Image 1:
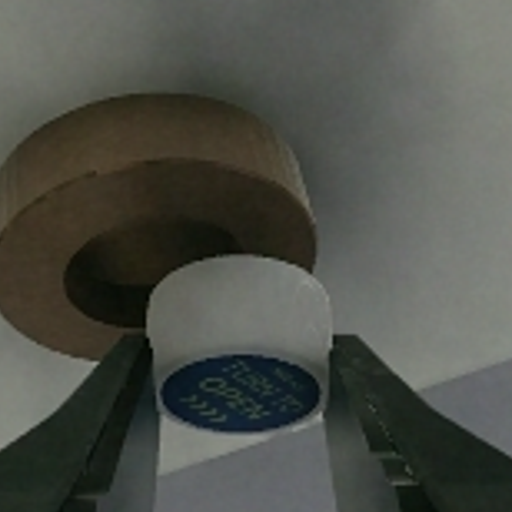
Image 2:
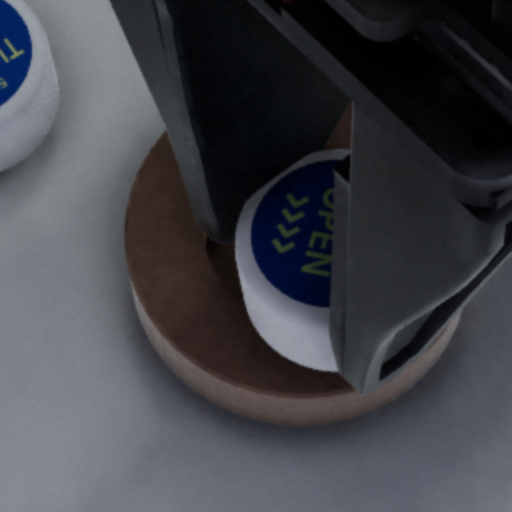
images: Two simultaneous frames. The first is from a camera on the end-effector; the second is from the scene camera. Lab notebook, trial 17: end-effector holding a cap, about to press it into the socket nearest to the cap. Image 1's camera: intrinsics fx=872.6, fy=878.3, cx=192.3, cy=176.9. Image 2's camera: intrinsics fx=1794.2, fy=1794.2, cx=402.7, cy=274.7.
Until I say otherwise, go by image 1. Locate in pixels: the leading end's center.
(238, 309)
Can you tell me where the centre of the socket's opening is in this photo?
(156, 277)
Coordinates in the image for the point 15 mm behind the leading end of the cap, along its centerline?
(240, 391)
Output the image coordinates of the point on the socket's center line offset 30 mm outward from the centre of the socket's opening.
(177, 443)
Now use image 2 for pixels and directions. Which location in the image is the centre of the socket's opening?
(302, 228)
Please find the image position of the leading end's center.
(342, 283)
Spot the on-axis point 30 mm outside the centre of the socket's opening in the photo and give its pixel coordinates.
(306, 146)
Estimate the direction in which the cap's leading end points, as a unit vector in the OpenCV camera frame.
[0.03, 0.47, 0.88]
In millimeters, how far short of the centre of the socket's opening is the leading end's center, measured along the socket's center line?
7 mm
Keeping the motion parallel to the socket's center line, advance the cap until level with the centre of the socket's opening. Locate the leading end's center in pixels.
(340, 298)
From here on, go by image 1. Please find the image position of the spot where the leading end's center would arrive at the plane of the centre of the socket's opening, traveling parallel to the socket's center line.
(232, 276)
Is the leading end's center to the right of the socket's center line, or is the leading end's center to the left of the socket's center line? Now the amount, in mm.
Right, 13 mm
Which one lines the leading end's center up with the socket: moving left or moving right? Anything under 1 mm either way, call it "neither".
Left
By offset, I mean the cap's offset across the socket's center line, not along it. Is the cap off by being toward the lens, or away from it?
Away from the lens, 4 mm.
